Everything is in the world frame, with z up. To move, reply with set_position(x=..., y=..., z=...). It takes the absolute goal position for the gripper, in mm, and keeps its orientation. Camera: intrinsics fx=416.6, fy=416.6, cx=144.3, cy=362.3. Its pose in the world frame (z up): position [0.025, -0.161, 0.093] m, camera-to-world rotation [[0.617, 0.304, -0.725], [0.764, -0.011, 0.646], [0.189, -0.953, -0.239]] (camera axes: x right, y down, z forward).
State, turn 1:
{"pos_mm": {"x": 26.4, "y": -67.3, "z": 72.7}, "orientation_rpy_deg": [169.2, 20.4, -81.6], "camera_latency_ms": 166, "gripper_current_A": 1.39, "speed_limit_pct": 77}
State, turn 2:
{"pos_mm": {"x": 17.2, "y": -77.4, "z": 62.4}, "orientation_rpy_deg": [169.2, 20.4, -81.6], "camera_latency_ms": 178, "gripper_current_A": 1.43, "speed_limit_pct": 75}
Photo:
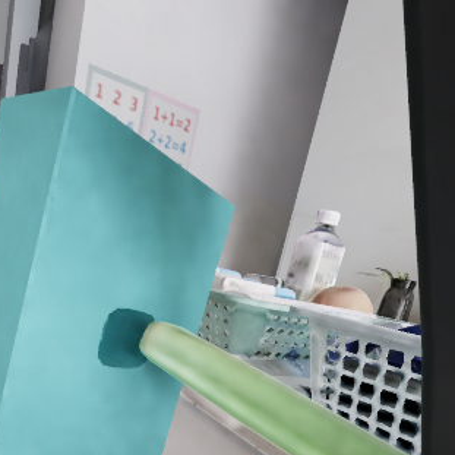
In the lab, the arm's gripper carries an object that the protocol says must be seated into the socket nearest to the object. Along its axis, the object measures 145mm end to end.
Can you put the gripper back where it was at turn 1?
set_position(x=26.4, y=-67.3, z=72.7)
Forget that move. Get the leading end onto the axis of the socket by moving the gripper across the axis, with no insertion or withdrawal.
set_position(x=18.0, y=-82.5, z=60.6)
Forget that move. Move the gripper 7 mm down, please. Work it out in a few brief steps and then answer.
Now at {"x": 17.2, "y": -77.4, "z": 62.4}
Move by {"x": 0.0, "y": 0.0, "z": -7.0}
x: 17.2 + 0.0 = 17.2
y: -77.4 + 0.0 = -77.4
z: 62.4 - 7.0 = 55.4
So: set_position(x=17.2, y=-77.4, z=55.4)
